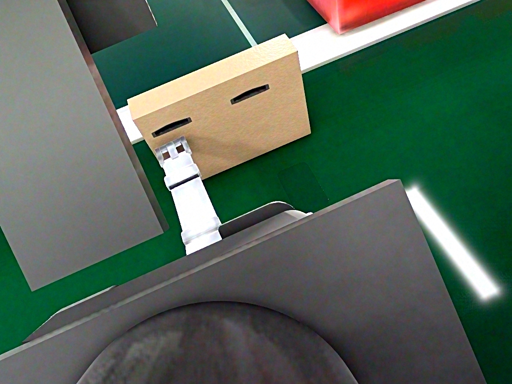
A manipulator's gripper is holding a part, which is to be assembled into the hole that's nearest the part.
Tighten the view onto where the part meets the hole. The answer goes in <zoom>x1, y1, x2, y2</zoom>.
<zoom>80, 70, 240, 230</zoom>
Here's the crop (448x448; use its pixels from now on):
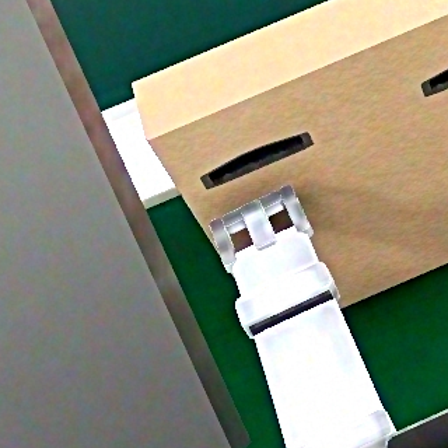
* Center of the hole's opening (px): (256, 159)
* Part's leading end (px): (251, 203)
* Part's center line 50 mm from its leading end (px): (298, 346)
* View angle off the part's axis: 36°
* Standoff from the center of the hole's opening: 3.5 mm
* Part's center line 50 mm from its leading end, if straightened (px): (302, 364)
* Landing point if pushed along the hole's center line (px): (247, 194)
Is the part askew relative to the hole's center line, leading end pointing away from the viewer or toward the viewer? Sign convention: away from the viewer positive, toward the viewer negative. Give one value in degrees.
6
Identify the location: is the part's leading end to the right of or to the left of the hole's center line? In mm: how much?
Left, 4.2 mm
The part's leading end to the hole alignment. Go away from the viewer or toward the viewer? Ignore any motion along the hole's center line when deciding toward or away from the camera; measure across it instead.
Toward
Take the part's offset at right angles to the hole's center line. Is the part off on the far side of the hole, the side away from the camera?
Yes
